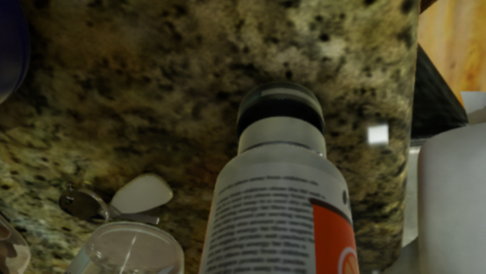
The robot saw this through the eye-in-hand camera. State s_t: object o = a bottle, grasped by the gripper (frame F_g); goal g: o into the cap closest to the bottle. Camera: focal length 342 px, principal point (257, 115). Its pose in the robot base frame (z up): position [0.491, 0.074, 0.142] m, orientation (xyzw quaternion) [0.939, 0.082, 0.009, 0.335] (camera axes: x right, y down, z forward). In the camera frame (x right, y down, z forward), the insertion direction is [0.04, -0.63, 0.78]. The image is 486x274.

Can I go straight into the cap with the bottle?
Not yet. Tilt the bottle's back end 2° to the right and 6° nearer to the camera, pivoting on its leading end. Shift the bottle 0.7 mm to the left. Then push it straight in.
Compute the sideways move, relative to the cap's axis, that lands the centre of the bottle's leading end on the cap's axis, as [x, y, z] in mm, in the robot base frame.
[-0.6, -0.4, 0.0]
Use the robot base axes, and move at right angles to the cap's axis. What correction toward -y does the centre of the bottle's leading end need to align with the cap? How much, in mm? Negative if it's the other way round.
+0.4
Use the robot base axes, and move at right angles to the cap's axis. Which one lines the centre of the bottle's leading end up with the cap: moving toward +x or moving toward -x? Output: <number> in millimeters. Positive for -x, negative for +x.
+0.6
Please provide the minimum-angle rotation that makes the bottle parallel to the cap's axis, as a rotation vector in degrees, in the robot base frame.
[-7, 1, 0]
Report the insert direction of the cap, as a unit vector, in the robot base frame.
[0.00, 0.00, -1.00]
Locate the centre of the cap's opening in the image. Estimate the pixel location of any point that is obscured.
(280, 134)
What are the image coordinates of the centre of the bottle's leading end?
(281, 146)
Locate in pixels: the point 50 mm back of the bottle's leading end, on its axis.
(278, 264)
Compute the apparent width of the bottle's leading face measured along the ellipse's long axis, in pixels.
86 px
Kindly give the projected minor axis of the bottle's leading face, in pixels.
55 px
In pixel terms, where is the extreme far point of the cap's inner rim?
(280, 162)
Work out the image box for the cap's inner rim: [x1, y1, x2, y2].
[239, 100, 321, 162]
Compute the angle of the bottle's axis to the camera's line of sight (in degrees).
50°
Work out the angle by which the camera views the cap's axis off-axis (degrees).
42°
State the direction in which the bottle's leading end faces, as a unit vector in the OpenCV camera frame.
[0.07, -0.71, 0.70]
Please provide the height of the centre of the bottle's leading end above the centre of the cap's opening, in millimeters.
8.2 mm
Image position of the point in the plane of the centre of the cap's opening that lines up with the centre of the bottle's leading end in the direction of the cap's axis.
(281, 133)
